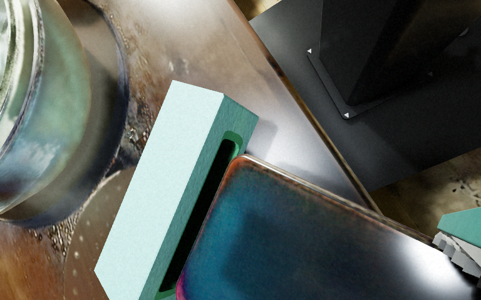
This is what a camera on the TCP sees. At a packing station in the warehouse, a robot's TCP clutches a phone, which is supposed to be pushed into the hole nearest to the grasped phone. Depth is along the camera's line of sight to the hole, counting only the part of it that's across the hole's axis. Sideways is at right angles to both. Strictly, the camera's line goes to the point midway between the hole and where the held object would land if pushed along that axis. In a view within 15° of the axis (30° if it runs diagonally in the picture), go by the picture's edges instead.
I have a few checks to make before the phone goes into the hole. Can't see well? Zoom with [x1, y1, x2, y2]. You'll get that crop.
[100, 50, 350, 300]
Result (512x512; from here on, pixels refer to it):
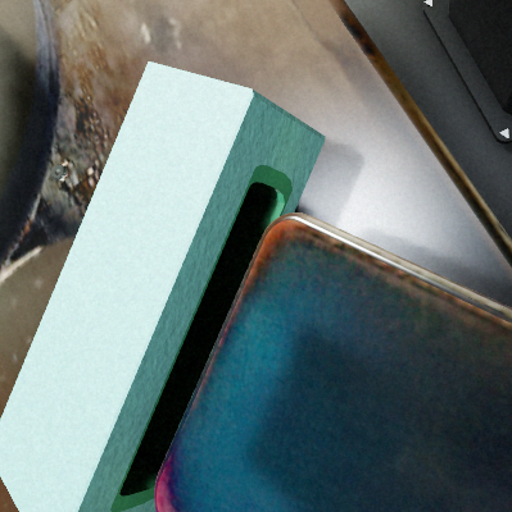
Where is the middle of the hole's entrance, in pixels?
[206, 340]
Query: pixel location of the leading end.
[218, 353]
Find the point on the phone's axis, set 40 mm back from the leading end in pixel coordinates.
[365, 474]
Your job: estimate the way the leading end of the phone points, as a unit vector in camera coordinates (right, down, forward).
[-0.72, -0.33, 0.61]
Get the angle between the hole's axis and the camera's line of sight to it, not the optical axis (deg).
53°
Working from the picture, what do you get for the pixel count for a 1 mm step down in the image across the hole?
4.5
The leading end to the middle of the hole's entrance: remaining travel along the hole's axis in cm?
0.7 cm
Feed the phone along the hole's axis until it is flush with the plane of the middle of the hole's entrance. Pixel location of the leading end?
[200, 338]
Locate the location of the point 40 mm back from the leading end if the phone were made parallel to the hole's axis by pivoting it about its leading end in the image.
[365, 473]
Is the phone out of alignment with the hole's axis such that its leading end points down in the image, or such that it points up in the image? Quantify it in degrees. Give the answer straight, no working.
0°
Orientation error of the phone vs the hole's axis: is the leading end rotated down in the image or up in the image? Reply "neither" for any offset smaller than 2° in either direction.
neither
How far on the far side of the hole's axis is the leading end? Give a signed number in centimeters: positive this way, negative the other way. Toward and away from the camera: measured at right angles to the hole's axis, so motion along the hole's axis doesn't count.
-0.2
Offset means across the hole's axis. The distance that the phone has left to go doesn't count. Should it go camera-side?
No.
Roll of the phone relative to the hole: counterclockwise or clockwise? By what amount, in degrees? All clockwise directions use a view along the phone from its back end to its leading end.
clockwise, 1°
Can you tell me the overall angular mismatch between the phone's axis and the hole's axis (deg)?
0°
